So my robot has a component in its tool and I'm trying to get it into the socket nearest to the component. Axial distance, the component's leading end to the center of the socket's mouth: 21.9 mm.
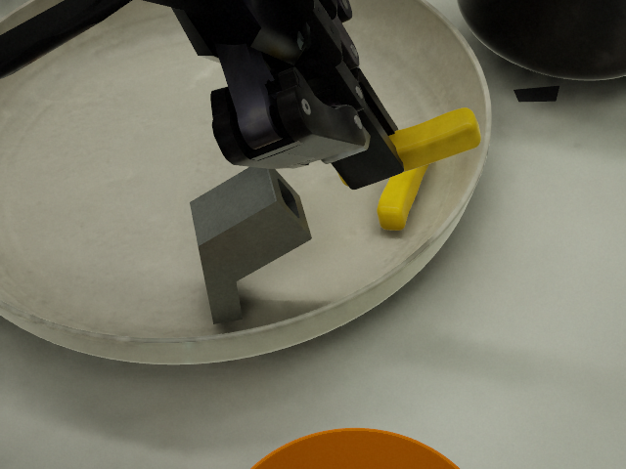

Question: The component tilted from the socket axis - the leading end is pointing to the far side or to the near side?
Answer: far side

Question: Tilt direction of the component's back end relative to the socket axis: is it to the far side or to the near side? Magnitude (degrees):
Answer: near side, 3.4°

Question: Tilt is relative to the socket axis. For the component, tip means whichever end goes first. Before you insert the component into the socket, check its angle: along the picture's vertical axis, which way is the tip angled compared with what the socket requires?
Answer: Up

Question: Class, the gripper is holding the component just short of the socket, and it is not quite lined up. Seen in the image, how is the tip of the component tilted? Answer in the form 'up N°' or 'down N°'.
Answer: up 11.9°

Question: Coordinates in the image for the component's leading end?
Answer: [338, 169]

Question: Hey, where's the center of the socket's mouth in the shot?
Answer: [288, 198]

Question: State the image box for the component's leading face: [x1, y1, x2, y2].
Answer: [332, 152, 343, 187]

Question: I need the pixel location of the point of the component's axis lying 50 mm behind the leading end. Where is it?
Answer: [467, 128]

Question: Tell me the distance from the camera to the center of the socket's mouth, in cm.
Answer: 41.6 cm

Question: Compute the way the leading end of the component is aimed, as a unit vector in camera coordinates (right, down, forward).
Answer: [-0.92, 0.28, 0.28]

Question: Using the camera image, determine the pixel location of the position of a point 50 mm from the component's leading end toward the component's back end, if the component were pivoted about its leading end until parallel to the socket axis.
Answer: [456, 101]

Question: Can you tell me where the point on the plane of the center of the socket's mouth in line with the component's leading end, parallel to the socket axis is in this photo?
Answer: [288, 198]
